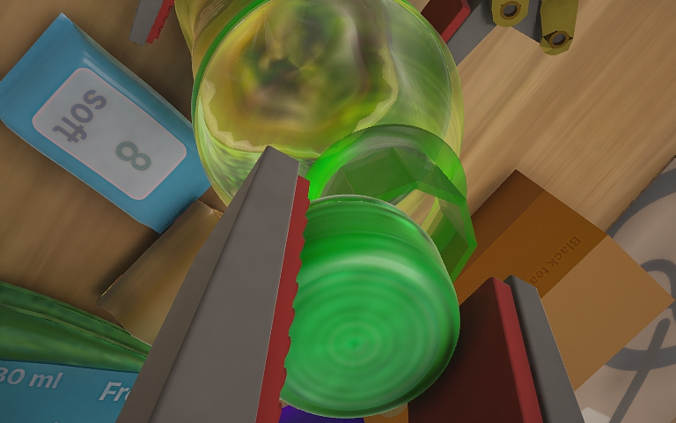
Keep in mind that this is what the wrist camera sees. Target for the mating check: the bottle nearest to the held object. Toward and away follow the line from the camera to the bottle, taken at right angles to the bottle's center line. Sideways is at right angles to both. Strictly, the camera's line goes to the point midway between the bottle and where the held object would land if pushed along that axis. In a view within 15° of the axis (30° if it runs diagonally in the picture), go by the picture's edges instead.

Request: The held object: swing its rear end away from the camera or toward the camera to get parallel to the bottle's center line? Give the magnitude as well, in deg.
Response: away, 6°

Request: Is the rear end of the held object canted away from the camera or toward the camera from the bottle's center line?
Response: toward

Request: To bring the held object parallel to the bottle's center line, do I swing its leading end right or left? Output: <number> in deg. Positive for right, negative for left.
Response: -7

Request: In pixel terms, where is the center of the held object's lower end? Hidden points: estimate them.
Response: (343, 275)

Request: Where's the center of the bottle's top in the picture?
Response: (407, 249)

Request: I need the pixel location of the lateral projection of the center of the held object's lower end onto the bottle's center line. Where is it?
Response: (413, 259)

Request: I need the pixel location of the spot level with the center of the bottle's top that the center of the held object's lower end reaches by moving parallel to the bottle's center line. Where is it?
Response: (339, 264)
